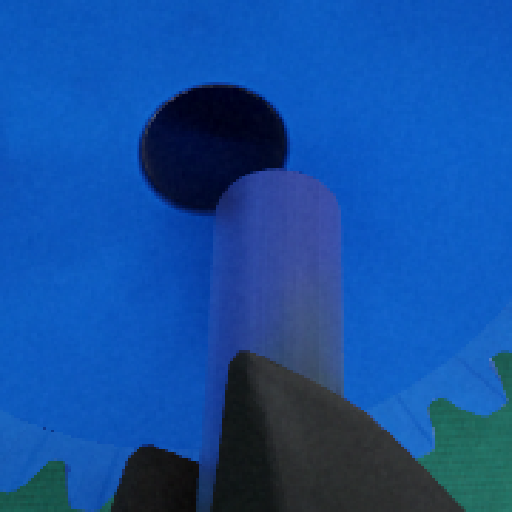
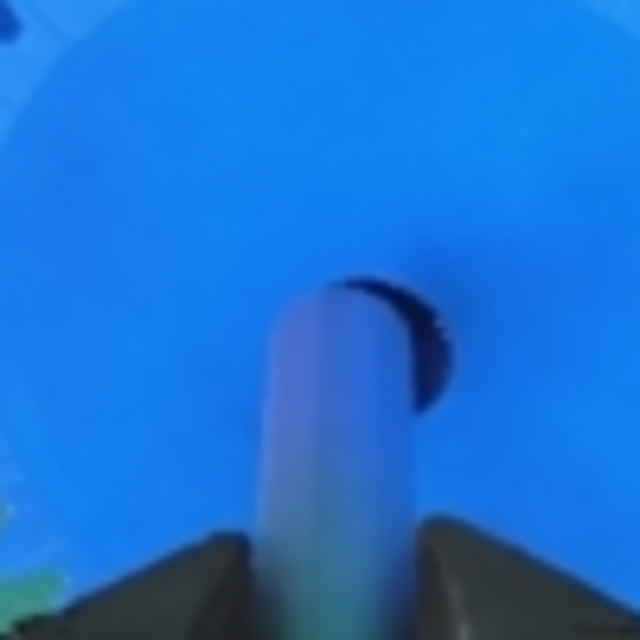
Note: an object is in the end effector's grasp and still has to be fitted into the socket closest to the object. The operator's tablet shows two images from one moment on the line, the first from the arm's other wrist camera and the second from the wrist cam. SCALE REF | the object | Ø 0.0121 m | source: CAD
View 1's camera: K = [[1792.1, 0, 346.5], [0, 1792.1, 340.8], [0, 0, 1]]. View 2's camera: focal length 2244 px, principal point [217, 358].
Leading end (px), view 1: [278, 216]
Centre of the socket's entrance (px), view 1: [214, 151]
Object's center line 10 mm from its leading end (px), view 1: [276, 285]
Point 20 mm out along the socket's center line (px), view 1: [239, 263]
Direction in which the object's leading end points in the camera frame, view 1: [-0.01, -0.69, 0.72]
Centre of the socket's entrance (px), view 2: [371, 352]
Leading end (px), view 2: [340, 345]
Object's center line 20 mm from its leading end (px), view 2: [337, 480]
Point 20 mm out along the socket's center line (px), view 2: [325, 464]
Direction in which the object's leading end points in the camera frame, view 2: [0.06, -0.53, 0.84]
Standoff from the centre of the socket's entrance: 9.3 mm
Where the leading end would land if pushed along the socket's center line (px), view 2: [361, 297]
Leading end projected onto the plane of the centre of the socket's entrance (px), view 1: [265, 166]
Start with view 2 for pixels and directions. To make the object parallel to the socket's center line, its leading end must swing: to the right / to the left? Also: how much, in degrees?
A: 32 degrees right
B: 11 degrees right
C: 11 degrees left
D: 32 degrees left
B
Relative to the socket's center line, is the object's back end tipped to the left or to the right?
Right
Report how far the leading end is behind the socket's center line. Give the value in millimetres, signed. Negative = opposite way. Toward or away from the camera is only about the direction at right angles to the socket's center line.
-4.8
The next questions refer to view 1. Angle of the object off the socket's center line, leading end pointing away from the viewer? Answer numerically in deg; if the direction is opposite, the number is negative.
-5
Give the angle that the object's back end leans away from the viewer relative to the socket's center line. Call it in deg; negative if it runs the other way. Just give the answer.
+5
